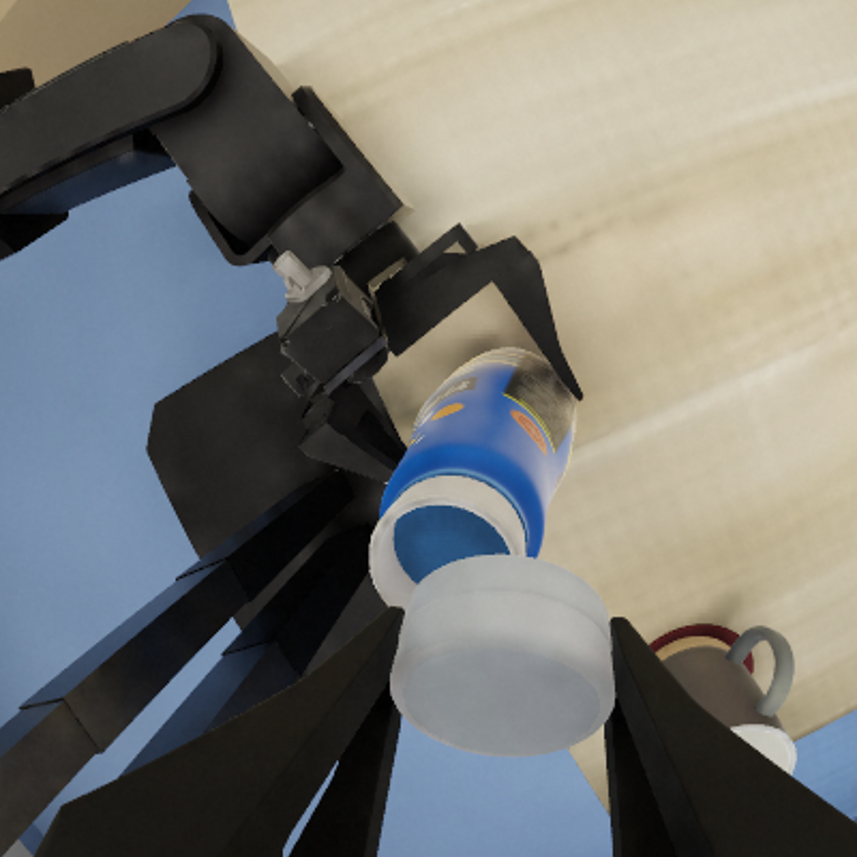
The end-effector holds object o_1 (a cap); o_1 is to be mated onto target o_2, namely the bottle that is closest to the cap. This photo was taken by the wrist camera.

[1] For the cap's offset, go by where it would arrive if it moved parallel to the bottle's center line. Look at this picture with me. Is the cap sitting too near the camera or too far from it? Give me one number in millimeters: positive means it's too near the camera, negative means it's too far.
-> -4 mm

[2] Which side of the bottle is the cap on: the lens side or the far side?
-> the far side

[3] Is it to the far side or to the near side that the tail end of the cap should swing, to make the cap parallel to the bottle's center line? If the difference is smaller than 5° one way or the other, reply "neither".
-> Near side

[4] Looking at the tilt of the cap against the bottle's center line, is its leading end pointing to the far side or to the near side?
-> Near side

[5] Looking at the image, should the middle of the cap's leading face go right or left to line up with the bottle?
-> Left

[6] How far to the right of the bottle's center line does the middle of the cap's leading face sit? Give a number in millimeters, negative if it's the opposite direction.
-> 16
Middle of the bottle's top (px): (444, 569)
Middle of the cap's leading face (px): (507, 627)
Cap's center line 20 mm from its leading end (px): (500, 708)
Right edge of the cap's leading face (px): (605, 641)
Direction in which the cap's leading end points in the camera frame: [0.02, -0.44, 0.90]
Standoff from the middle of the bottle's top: 12 mm
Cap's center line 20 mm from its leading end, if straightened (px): (501, 685)
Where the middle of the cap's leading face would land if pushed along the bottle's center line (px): (509, 600)
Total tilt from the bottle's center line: 18°
